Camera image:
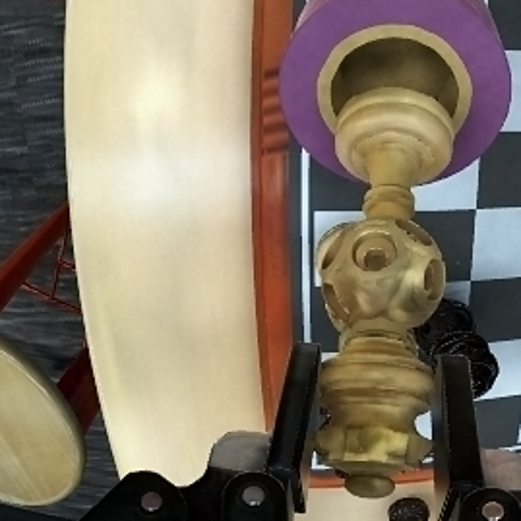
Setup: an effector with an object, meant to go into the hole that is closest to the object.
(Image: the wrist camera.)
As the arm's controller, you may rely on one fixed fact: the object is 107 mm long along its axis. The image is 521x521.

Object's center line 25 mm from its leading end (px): [392, 195]
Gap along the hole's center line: 10.2 mm
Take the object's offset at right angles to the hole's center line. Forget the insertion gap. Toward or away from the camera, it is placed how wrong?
Too far away from the camera
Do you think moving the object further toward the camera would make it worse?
No
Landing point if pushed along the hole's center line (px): [395, 112]
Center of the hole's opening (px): [394, 97]
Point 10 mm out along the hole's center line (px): [394, 113]
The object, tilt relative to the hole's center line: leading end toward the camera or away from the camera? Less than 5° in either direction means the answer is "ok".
Toward
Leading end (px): [395, 129]
